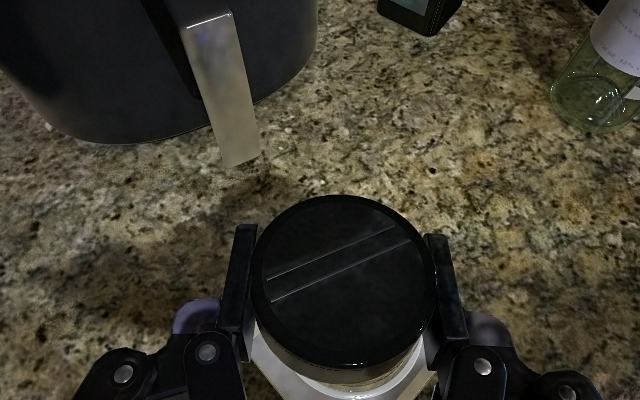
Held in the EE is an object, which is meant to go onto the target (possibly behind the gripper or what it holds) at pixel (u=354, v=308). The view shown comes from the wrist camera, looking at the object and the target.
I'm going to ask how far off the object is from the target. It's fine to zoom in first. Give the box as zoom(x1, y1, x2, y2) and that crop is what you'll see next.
zoom(170, 100, 470, 400)
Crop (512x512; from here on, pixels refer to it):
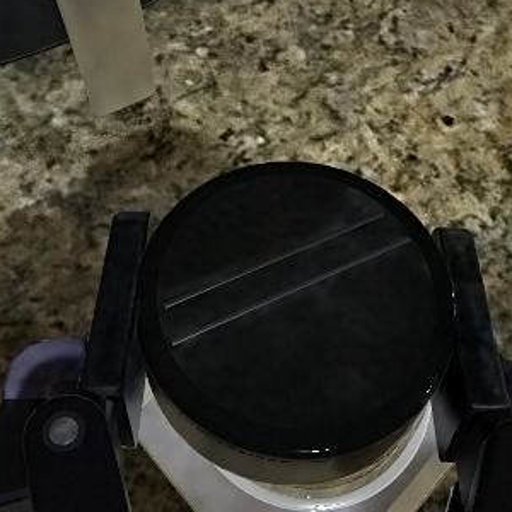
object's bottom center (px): [288, 334]
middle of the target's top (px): [314, 356]
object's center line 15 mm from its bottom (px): [294, 299]
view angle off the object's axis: 23.4 degrees
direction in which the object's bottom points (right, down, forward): [-0.03, 0.58, 0.81]
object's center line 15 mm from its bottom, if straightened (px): [293, 309]
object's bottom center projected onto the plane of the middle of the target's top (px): [284, 350]
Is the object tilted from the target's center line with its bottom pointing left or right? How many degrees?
left, 1.0 degrees
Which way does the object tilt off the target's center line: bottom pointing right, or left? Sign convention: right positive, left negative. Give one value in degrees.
-1.0
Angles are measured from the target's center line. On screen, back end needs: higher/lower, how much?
Lower, 7.3°
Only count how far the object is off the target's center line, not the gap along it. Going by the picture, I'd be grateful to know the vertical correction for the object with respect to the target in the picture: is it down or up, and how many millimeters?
Down, 1 mm
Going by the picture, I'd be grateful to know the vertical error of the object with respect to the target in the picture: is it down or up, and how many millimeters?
Up, 1 mm
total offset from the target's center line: 6 mm
